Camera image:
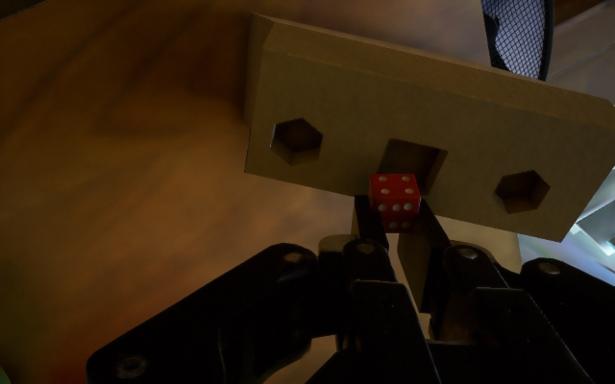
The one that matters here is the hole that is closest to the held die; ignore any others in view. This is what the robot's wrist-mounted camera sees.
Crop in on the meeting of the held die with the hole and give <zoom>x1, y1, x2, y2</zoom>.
<zoom>270, 70, 450, 250</zoom>
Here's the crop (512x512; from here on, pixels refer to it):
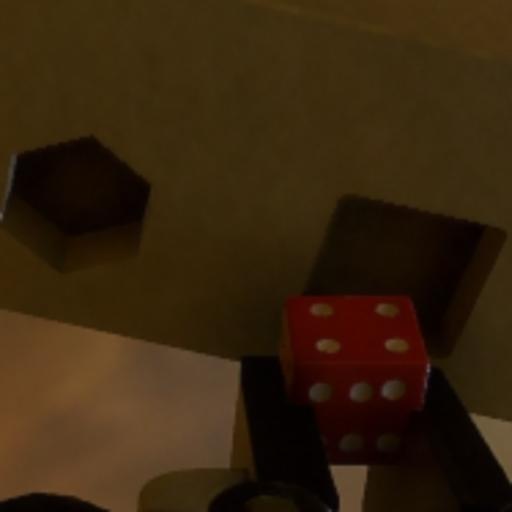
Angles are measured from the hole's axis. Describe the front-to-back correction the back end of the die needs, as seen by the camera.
Leaning away from the camera
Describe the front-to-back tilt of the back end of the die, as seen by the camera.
Leaning toward the camera
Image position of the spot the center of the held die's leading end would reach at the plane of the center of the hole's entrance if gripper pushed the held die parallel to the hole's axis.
(338, 306)
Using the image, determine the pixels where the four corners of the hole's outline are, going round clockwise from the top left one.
(337, 190), (509, 230), (451, 361), (290, 325)
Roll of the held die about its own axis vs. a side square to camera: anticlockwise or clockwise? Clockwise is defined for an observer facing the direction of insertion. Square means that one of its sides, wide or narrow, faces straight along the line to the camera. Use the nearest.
Clockwise
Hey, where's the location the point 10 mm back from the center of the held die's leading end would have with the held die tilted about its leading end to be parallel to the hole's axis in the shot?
(343, 397)
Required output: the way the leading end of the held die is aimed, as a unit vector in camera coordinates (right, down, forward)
[0.00, -0.54, 0.84]
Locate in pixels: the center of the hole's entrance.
(396, 279)
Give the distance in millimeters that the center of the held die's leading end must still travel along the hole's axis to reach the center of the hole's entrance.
8 mm
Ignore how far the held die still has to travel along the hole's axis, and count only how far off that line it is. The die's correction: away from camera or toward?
Toward the camera.
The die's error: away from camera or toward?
Away from the camera.
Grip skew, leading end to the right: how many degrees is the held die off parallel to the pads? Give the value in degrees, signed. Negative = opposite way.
-1
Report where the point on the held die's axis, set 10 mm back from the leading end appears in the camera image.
(353, 393)
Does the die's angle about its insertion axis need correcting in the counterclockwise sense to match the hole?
No.
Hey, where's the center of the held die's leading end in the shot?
(340, 344)
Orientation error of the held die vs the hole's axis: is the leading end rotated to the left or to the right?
Left
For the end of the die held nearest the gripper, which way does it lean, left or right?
right
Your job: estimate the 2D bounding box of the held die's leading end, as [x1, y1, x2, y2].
[274, 292, 410, 394]
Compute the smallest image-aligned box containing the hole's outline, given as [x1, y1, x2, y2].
[290, 190, 509, 361]
